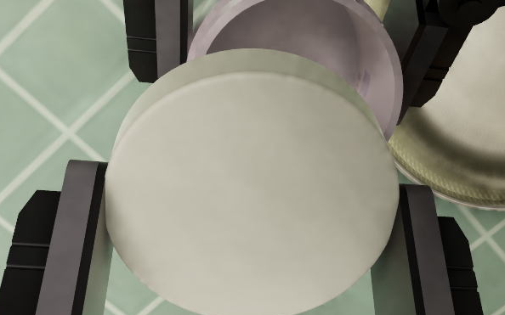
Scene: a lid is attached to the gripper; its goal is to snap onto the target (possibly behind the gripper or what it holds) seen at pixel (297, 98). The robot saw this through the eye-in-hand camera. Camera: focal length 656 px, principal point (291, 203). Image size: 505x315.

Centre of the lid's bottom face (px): (251, 180)
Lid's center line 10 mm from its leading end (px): (253, 208)
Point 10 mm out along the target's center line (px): (302, 112)
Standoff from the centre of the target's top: 16.1 mm
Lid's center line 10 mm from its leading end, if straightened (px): (254, 201)
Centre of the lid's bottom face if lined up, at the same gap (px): (306, 121)
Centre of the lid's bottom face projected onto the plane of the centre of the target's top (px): (248, 151)

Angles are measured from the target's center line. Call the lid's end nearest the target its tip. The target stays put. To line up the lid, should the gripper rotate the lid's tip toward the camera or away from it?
Rotate the tip 7.6° away from the camera.

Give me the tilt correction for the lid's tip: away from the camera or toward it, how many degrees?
Away from the camera, 7.6°

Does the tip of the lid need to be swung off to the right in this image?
No.

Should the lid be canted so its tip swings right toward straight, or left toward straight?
Left

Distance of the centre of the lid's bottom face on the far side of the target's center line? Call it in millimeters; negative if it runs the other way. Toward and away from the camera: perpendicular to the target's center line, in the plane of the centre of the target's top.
9.0

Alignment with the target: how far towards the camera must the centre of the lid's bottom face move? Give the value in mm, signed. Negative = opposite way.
9.0
